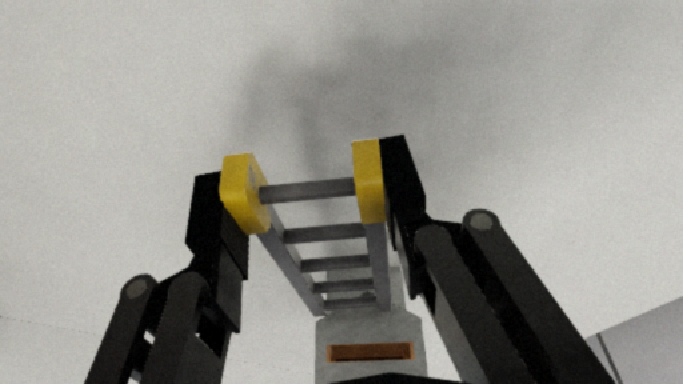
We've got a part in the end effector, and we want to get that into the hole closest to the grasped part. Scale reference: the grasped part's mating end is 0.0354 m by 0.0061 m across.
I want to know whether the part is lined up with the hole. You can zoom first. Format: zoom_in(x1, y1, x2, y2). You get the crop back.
zoom_in(200, 104, 480, 384)
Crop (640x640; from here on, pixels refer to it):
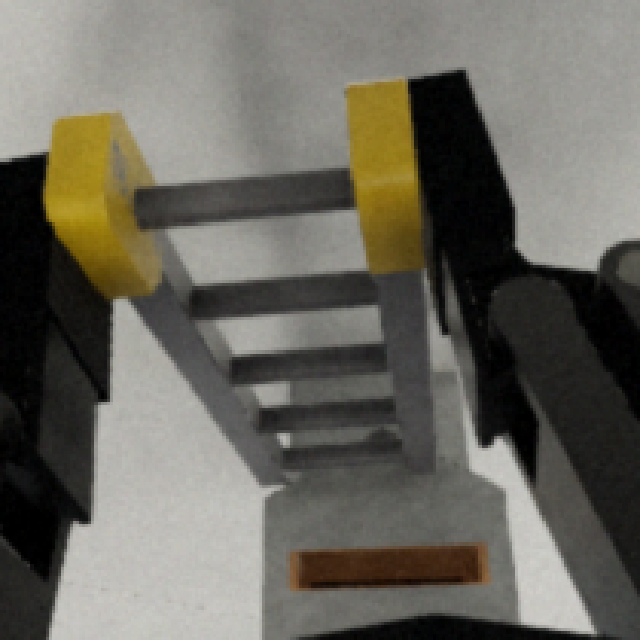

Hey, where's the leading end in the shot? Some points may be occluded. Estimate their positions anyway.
(351, 474)

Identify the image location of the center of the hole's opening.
(388, 567)

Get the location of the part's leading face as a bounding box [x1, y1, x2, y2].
[273, 461, 431, 487]

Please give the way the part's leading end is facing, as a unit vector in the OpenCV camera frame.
[0.12, 0.51, 0.85]

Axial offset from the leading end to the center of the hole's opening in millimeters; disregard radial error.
Can't tell exactly when looking along the axis: probably 1 to 22 mm. A look from the side would help.

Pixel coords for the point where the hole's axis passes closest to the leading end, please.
(388, 563)

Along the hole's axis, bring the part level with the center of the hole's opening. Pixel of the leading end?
(352, 479)

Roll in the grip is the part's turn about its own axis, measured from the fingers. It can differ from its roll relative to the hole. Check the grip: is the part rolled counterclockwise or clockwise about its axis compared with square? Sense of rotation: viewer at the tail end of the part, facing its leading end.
clockwise

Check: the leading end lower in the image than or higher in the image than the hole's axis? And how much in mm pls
higher, 17.3 mm

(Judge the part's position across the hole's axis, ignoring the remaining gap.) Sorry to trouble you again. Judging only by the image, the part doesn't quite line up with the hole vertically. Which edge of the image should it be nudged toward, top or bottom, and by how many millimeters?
Bottom, 17.3 mm

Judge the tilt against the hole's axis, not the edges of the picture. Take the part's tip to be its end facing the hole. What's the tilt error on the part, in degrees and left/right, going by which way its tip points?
4° right

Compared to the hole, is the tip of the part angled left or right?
Right.
